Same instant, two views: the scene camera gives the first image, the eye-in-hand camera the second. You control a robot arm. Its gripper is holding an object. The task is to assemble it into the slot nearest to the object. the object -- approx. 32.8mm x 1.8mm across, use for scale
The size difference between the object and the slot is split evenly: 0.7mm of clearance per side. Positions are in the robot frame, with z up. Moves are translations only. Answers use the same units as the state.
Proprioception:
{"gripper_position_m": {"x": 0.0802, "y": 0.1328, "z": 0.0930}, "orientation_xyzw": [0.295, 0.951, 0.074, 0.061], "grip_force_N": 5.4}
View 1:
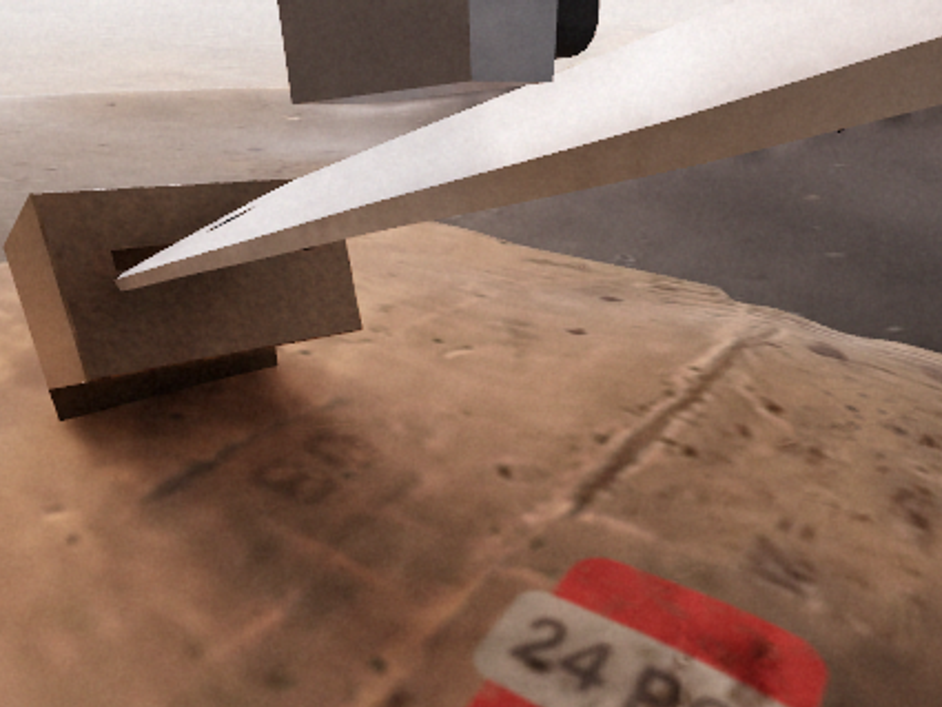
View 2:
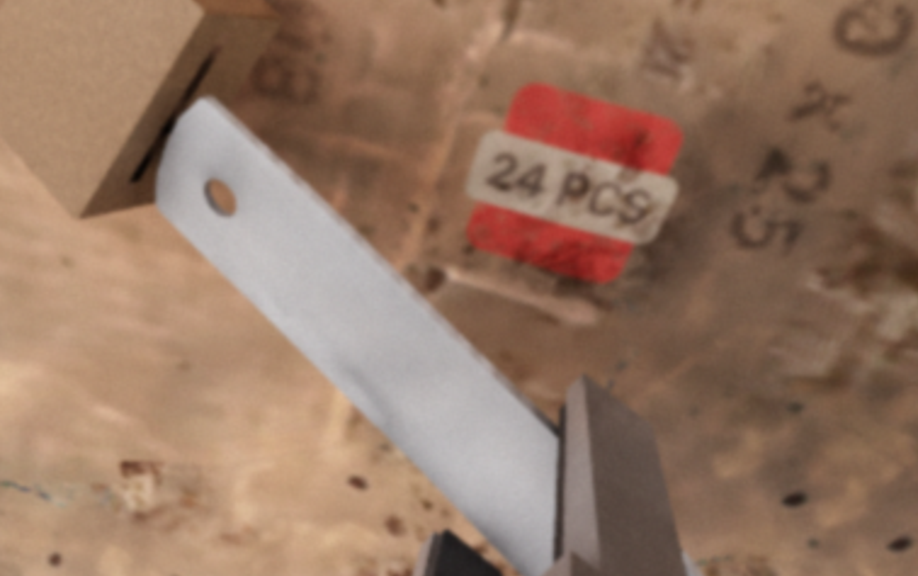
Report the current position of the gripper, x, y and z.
{"x": 0.0802, "y": 0.1328, "z": 0.0930}
